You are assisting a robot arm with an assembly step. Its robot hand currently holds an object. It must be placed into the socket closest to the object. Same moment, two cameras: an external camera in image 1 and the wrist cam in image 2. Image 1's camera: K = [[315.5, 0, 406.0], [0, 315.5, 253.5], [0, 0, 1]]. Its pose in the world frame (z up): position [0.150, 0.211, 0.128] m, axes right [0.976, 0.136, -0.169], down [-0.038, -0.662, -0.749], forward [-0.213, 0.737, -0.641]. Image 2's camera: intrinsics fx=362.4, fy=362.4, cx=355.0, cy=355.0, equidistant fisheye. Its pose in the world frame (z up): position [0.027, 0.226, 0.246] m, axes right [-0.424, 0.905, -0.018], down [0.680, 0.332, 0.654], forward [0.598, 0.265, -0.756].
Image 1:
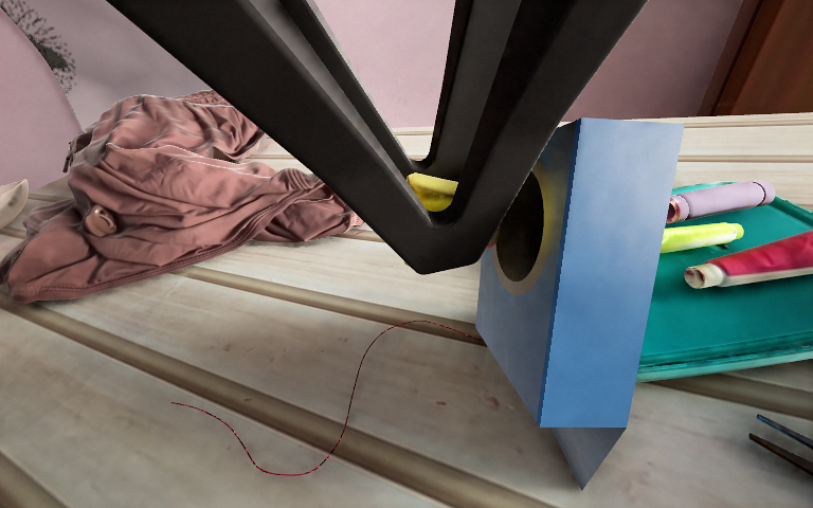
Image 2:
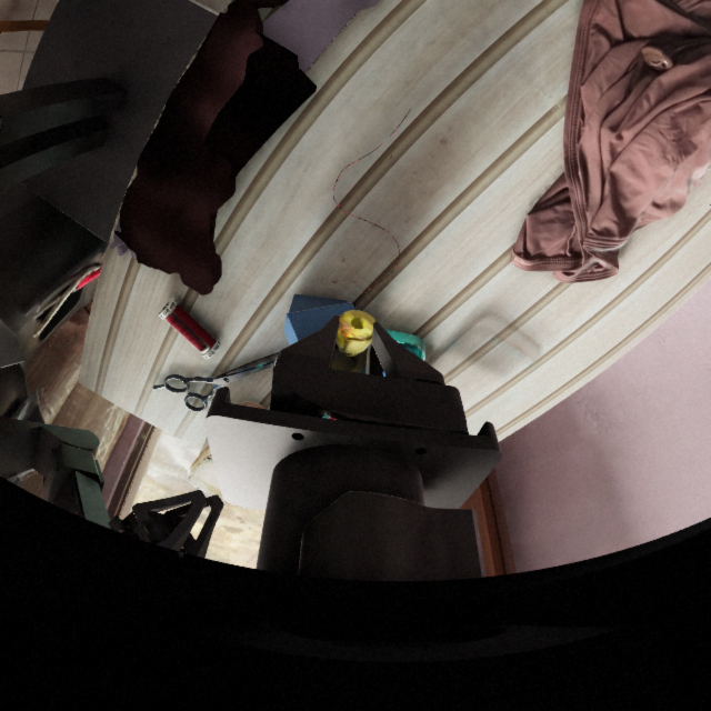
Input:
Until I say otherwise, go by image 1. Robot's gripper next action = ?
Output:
Shift the object 5.6 mm nearer to the camera. Then push it straight in.
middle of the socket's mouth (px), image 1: (515,226)
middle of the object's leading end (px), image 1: (491,222)
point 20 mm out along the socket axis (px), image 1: (431,222)
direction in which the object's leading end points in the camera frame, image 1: [1.00, 0.01, 0.07]
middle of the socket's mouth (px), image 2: (339,353)
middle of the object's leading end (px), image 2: (349,347)
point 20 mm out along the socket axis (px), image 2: (347,333)
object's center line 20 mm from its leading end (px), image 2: (357,326)
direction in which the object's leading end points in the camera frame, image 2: [-0.24, 0.57, 0.79]
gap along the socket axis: 3.9 mm
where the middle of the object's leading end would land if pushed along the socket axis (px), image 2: (347,351)
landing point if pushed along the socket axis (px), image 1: (506,223)
